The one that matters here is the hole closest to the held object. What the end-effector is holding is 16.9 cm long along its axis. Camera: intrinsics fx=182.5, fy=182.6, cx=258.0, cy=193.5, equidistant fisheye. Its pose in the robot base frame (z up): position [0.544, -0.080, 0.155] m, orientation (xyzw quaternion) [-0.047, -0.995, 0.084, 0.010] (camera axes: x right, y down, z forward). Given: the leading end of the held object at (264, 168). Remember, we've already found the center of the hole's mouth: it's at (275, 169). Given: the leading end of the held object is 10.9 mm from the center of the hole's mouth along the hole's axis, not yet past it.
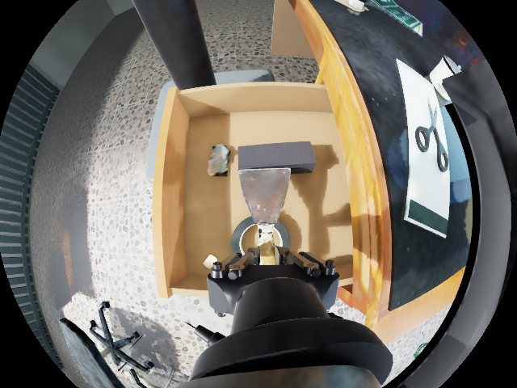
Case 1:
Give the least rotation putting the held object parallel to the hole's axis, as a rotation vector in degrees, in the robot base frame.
[8, -1, 2]
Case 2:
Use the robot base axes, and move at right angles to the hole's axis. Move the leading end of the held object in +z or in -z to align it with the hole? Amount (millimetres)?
Unclear from this view: probably between 28.0 mm -z and 15.0 mm -z. I'd look again from closer, or from another side.
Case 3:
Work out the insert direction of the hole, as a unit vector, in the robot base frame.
[-0.02, -0.97, -0.24]
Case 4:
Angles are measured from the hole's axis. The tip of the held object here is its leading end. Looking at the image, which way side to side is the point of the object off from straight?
Right
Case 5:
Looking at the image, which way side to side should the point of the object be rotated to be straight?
Left
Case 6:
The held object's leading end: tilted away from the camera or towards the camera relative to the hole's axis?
Towards
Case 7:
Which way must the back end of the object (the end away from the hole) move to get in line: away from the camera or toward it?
Toward it
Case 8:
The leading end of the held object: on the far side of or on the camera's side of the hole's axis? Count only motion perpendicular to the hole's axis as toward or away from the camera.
Camera's side
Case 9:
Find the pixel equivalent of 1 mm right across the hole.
0.6
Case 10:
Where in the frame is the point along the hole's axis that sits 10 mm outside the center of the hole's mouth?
(276, 175)
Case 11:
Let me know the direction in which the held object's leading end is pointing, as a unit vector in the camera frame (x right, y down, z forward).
[-0.03, -0.96, 0.26]
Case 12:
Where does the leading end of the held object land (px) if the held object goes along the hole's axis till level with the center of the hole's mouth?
(263, 162)
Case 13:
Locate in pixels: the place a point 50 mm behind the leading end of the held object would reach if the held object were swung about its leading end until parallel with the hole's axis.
(267, 201)
